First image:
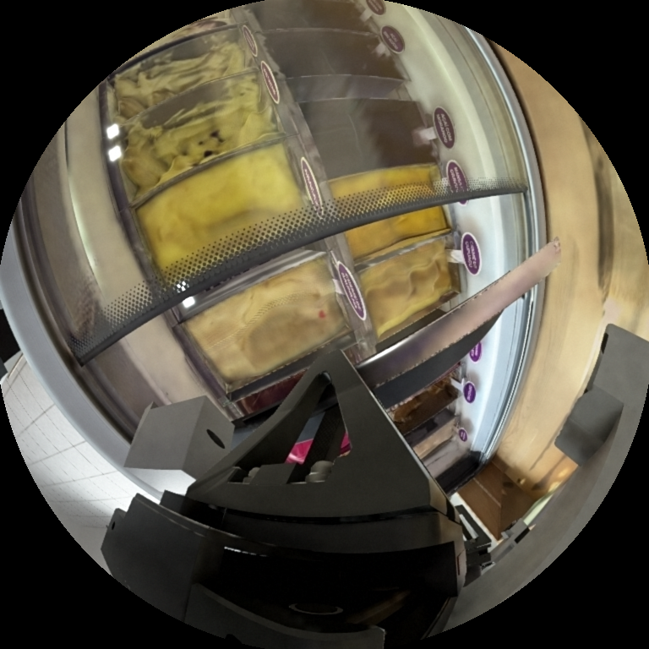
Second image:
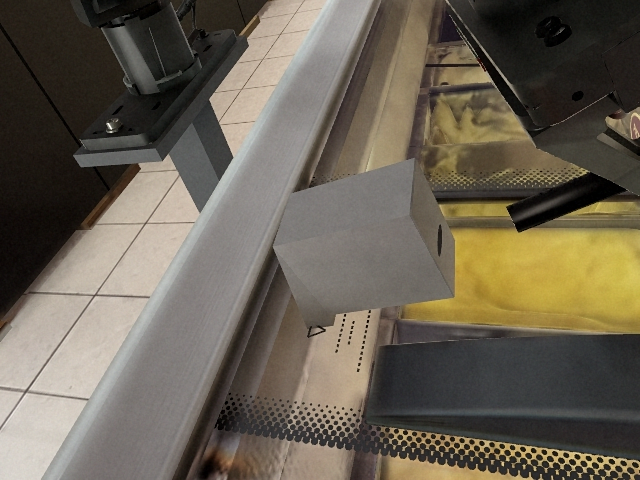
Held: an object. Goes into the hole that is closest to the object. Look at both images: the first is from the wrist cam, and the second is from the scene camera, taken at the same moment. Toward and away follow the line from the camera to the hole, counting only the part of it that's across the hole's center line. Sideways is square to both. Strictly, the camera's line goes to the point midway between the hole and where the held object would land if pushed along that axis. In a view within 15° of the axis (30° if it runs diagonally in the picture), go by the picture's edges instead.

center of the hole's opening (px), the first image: (216, 439)

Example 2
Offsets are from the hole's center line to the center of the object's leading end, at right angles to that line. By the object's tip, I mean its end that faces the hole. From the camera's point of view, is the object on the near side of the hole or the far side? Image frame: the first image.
The near side.
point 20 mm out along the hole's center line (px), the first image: (242, 434)
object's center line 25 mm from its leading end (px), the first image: (289, 413)

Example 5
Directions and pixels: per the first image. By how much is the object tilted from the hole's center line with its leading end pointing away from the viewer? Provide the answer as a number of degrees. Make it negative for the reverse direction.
12
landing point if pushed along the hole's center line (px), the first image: (212, 436)

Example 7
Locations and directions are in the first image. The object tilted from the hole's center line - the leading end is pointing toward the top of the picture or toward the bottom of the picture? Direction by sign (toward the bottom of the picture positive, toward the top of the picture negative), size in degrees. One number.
7

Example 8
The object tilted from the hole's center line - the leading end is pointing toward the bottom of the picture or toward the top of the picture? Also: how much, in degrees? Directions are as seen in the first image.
7° down
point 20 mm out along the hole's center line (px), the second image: (488, 230)
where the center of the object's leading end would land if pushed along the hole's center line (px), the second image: (440, 234)
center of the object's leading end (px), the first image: (253, 428)
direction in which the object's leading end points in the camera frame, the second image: [-0.87, 0.38, 0.32]
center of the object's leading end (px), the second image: (511, 219)
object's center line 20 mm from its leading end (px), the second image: (563, 198)
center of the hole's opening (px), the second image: (439, 240)
